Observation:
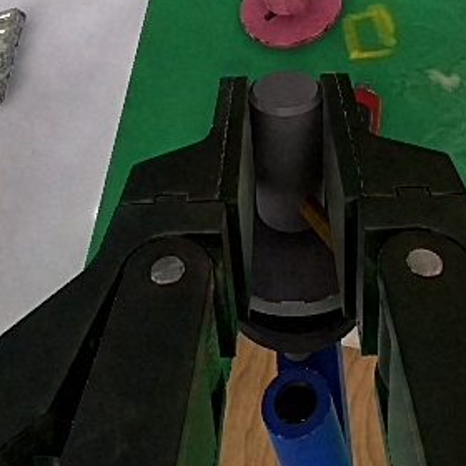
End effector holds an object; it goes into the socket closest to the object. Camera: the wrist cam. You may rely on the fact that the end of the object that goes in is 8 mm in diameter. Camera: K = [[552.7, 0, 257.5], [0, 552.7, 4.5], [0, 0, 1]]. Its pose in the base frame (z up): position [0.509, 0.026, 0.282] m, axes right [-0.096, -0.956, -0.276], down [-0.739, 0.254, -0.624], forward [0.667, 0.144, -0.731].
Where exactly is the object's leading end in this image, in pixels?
(296, 346)
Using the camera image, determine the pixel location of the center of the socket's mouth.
(295, 400)
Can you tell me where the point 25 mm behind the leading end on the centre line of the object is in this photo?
(293, 280)
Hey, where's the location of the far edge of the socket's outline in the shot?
(290, 384)
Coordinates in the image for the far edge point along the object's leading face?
(292, 331)
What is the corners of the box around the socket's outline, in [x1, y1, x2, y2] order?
[277, 382, 313, 420]
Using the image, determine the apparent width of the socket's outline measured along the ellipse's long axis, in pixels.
39 px
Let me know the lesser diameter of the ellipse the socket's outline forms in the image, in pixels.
34 px
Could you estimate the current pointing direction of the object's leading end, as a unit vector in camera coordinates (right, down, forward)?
[0.06, 0.89, 0.46]
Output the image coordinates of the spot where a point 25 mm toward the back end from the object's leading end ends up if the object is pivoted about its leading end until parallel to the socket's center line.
(272, 271)
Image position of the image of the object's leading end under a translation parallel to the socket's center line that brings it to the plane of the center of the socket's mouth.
(301, 361)
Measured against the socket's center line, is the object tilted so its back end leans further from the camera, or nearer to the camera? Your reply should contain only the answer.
nearer
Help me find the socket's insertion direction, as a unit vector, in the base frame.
[-0.47, 0.04, -0.88]
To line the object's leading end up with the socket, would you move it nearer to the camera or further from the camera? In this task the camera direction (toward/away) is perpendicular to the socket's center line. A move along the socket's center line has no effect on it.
nearer
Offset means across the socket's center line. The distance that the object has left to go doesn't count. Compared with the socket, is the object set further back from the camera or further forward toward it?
Further back
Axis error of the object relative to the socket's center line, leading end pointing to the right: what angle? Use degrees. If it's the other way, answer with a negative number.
-9
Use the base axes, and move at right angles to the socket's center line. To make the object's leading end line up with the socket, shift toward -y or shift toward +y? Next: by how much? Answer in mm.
+y, 1.8 mm
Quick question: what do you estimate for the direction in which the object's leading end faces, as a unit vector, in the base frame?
[-0.36, 0.23, -0.90]
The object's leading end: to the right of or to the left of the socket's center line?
right
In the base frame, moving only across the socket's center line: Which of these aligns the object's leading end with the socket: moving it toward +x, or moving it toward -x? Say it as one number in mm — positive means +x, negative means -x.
-8.4
